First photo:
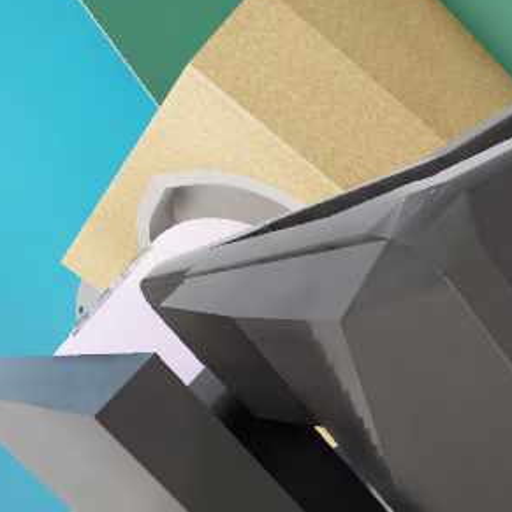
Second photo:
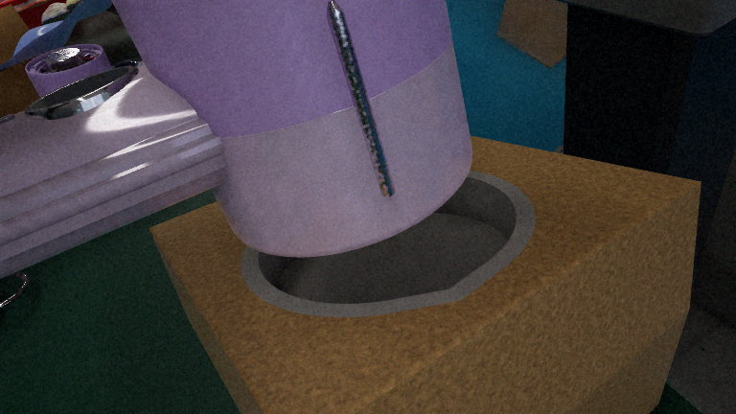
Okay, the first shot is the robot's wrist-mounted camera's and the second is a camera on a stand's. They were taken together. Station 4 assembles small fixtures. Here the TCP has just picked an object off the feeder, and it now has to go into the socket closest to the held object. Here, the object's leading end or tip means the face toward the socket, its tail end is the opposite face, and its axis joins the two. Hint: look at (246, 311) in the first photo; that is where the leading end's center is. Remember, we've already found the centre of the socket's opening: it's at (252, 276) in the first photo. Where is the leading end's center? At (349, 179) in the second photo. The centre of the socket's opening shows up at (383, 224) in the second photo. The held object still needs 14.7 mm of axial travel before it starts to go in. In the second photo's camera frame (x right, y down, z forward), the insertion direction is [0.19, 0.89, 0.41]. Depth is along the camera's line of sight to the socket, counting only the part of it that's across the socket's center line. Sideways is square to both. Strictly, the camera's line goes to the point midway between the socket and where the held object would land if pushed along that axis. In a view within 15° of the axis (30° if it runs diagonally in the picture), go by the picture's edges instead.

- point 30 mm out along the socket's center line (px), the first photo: (204, 352)
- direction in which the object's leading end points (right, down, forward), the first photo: [0.39, -0.62, 0.68]
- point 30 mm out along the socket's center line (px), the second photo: (361, 117)
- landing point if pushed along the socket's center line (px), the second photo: (361, 229)
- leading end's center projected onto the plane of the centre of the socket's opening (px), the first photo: (268, 275)
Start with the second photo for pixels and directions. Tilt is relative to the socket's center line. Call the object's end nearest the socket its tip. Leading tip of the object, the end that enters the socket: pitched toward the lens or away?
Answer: Away
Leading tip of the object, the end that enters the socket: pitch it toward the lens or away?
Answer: Toward the lens
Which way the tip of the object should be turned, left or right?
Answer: It should be turned to the left.
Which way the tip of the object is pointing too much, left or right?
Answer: It points too much to the right.
